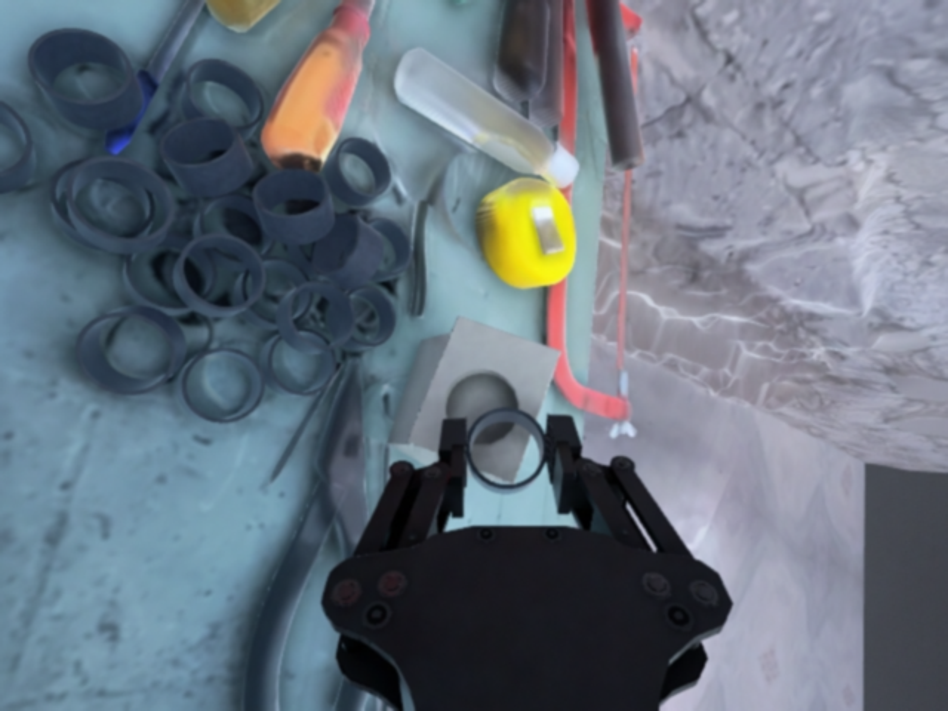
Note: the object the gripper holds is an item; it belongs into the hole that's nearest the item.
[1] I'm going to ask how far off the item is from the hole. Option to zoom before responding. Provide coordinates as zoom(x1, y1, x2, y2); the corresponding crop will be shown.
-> zoom(320, 350, 630, 660)
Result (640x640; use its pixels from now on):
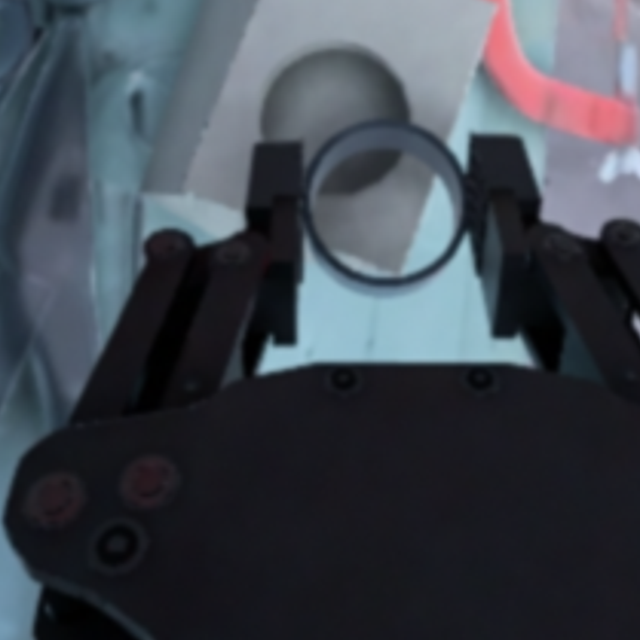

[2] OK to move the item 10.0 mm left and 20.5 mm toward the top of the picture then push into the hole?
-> Not yet. Tilt the item's rear end 3° left and 9° toward the bottom of the picture, pivoting on its leading end. Then make that move, and push it straight in.

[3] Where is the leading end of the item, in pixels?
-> [382, 216]

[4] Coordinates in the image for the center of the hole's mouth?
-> [332, 116]

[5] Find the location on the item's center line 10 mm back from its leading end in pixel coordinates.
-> [384, 205]

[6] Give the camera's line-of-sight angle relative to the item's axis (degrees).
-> 12°

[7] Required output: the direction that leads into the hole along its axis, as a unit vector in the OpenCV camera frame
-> [0.07, 0.24, 0.97]

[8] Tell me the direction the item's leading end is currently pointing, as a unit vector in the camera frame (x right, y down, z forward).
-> [0.02, 0.39, 0.92]

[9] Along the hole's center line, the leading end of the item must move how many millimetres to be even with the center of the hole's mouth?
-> Unclear when looking along the axis: about 0 to 19 mm. A side view would help.

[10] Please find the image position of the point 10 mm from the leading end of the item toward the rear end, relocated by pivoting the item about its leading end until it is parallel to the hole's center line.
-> [381, 214]

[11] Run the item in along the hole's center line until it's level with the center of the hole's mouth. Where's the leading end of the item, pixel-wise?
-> [383, 218]

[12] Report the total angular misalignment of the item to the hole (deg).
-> 10°
